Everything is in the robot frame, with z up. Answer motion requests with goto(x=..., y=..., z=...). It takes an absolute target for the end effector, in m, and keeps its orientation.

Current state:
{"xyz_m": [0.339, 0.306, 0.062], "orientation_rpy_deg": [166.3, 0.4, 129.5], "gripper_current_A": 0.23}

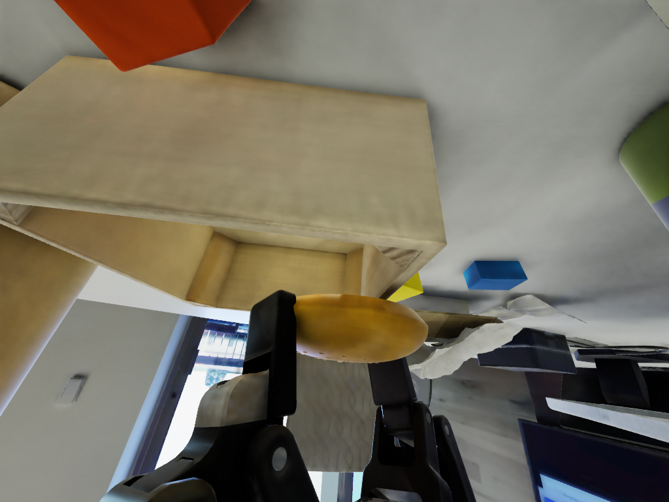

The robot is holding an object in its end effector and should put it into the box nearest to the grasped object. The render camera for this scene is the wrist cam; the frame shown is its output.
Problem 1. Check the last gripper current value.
0.23 A
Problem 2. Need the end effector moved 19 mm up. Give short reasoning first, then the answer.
Now at [0.339, 0.306, 0.062]
Move by [0.000, 0.000, 0.019]
x: 0.339 + 0.000 = 0.339
y: 0.306 + 0.000 = 0.306
z: 0.062 + 0.019 = 0.081
So: goto(x=0.339, y=0.306, z=0.081)
